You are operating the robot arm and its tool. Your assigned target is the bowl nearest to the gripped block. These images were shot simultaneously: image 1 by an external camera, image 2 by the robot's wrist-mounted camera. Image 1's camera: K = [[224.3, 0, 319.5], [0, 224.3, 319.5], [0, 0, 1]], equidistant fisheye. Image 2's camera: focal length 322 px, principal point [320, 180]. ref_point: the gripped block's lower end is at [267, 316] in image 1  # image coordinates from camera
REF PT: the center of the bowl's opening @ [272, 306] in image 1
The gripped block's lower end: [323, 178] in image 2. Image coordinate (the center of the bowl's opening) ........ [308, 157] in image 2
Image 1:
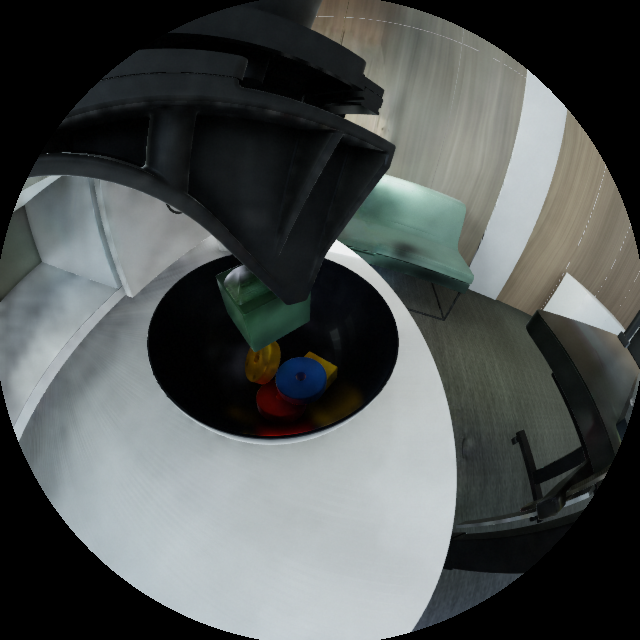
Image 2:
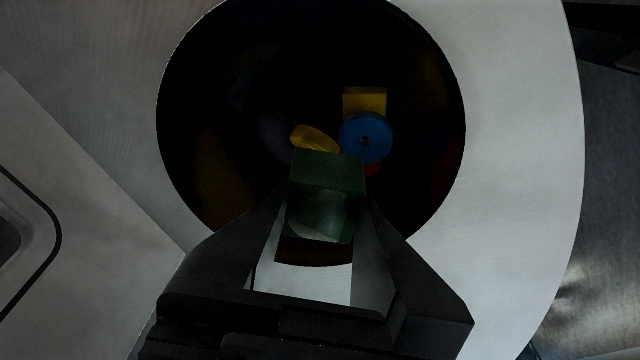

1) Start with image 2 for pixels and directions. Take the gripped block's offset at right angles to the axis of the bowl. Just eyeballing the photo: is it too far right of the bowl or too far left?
It's too far right.
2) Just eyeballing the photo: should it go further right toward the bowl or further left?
It should go further left.
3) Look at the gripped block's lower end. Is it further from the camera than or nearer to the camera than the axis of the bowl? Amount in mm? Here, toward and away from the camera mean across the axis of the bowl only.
further, 11 mm
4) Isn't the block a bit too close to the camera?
No
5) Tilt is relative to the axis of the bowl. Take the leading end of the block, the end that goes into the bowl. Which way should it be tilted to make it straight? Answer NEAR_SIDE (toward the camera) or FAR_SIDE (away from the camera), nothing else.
FAR_SIDE
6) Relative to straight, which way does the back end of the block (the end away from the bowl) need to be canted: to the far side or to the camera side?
Camera side
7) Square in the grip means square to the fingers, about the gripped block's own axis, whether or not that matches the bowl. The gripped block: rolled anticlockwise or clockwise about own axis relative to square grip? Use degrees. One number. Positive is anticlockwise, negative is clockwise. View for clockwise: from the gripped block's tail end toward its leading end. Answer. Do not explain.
1
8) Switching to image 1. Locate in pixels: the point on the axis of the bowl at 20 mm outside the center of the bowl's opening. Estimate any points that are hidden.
[272, 281]
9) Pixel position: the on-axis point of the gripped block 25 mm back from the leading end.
[261, 285]
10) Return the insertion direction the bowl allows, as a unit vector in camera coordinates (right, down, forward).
[-0.14, 0.72, 0.68]
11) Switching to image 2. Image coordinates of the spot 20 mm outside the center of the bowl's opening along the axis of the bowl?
[305, 174]
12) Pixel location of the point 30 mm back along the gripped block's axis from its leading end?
[321, 215]
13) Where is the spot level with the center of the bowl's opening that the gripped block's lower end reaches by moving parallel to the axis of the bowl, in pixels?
[323, 175]
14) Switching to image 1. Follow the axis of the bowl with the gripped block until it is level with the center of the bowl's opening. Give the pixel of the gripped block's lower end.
[267, 321]
